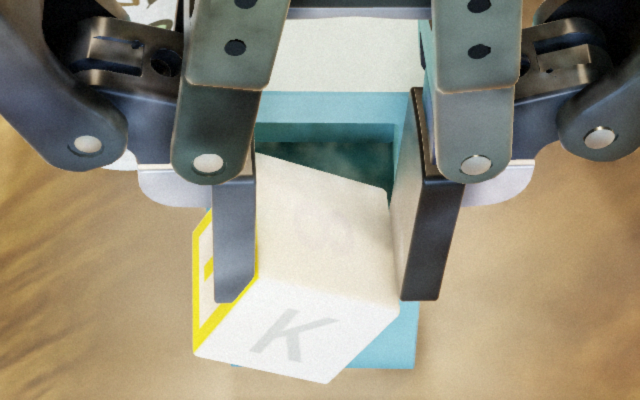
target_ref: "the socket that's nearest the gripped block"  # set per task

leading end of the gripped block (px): (288, 210)
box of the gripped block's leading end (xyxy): [190, 148, 388, 264]
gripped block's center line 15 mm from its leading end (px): (291, 272)
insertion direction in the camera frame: [0.02, -0.83, 0.56]
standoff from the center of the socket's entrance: 3.9 mm
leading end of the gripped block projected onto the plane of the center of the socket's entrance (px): (288, 193)
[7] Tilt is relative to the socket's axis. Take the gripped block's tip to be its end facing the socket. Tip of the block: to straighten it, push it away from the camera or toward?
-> Toward
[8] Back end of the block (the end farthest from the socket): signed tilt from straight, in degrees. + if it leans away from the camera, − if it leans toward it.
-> -3°
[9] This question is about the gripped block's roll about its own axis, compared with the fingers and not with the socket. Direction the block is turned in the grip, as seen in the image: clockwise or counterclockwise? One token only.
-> clockwise
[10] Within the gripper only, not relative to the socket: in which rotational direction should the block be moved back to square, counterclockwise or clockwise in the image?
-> Counterclockwise
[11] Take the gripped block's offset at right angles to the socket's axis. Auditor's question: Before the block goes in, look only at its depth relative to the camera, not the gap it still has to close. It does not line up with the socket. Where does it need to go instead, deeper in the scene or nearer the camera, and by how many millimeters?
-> Nearer the camera, 8.9 mm
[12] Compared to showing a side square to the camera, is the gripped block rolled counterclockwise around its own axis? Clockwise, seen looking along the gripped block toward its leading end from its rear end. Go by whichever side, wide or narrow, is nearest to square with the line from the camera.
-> no
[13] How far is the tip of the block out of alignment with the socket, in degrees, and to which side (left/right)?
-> 5 degrees, left
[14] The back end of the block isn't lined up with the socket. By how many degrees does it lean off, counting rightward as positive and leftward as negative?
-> +5°
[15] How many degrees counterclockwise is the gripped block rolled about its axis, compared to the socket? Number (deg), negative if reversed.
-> -29
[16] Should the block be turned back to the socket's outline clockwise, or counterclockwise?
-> counterclockwise
